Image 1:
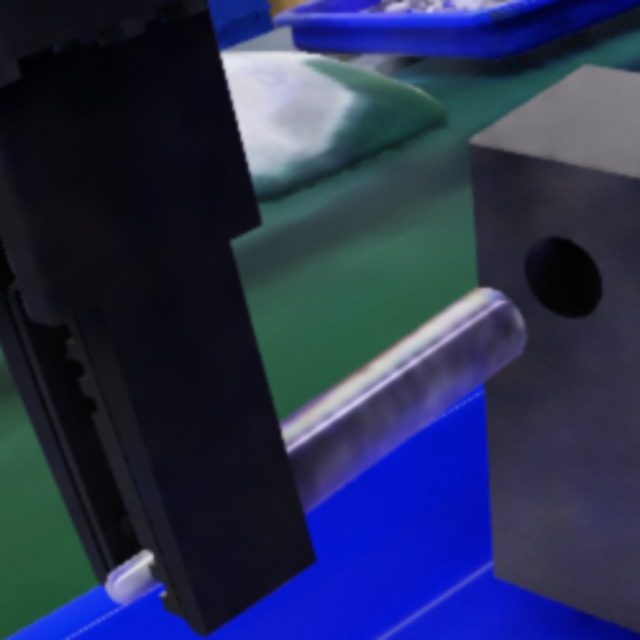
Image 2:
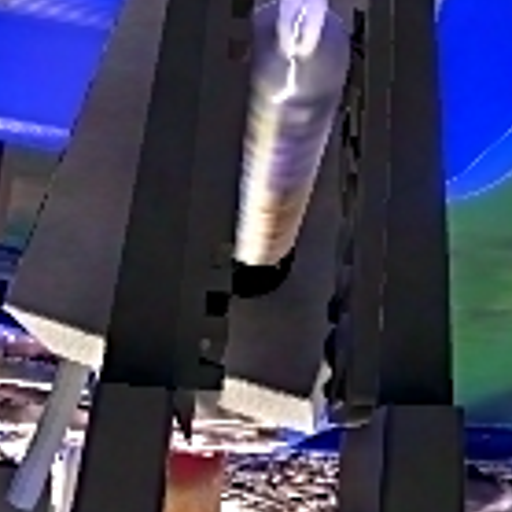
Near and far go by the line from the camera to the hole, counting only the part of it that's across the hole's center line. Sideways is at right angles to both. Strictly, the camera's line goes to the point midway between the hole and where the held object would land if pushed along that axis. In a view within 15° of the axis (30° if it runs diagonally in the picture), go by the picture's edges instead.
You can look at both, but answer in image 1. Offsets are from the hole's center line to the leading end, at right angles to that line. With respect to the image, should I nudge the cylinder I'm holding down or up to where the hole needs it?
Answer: down
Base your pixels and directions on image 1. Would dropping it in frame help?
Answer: Yes
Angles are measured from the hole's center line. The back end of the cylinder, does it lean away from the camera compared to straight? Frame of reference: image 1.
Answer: Yes
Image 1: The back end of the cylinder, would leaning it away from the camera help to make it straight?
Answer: No
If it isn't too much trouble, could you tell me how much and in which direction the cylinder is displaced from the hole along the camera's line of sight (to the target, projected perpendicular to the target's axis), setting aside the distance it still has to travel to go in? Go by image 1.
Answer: 2 mm away from the camera
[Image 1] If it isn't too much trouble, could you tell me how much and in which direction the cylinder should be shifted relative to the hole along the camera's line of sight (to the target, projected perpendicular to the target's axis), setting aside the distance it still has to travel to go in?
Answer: 2 mm toward the camera
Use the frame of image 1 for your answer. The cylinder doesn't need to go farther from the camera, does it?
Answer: No, it doesn't.
